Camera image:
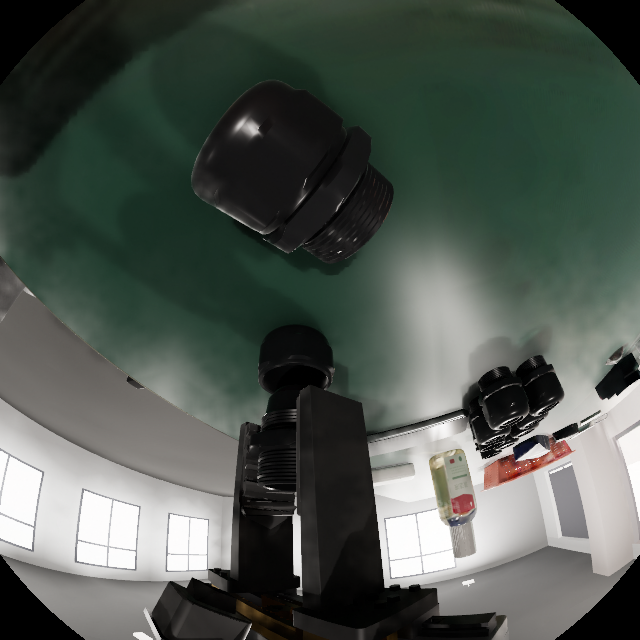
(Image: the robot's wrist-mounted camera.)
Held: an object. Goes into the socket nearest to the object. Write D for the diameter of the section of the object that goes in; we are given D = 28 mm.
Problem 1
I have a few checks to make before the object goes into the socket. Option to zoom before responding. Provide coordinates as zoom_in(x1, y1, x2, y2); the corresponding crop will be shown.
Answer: zoom_in(190, 250, 430, 490)
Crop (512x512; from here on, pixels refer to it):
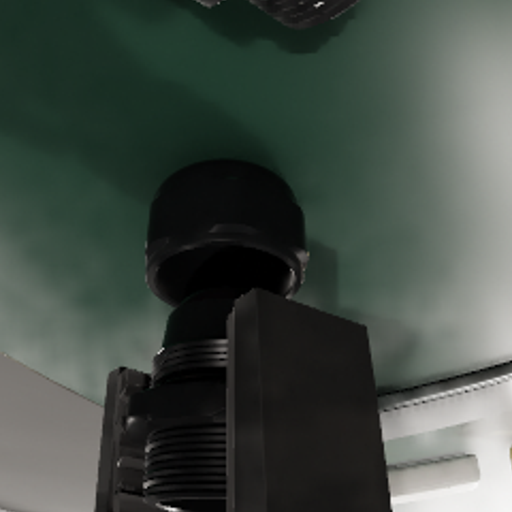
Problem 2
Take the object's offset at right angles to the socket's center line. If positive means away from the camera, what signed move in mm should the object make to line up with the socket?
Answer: +3.3 mm
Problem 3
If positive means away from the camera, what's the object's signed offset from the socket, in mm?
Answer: -3.3 mm
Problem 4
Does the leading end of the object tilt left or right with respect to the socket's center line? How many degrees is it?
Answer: 1° right
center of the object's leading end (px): (228, 307)
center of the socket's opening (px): (224, 283)
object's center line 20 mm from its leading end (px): (227, 390)
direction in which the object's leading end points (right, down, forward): [-0.03, -0.74, 0.67]
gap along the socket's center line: 8.3 mm
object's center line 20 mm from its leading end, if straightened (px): (229, 390)
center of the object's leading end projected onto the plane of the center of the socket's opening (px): (228, 276)
